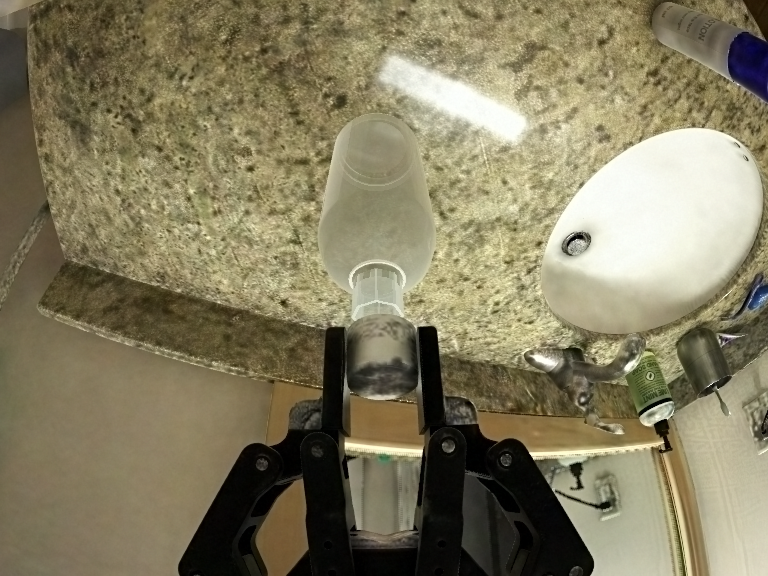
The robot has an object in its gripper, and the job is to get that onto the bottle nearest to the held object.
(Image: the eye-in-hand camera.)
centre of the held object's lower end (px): [381, 337]
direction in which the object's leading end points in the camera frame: [-0.02, -0.70, 0.72]
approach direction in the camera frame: [-0.01, -0.75, 0.67]
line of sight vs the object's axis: 52°
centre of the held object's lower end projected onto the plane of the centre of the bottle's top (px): [381, 308]
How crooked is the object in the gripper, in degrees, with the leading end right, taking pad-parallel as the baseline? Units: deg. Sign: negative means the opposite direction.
0
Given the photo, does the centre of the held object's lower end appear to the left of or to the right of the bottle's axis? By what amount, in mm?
right, 1.7 mm
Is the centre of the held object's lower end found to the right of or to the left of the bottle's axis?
right
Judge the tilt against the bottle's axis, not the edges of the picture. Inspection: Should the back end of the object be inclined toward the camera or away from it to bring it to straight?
The back end should be inclined 4° away from the camera.
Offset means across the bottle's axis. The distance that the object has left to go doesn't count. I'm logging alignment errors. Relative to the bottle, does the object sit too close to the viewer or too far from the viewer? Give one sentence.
It sits too close to the viewer.
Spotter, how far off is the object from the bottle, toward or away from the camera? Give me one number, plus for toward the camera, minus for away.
+6.0 mm
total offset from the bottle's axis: 6.2 mm
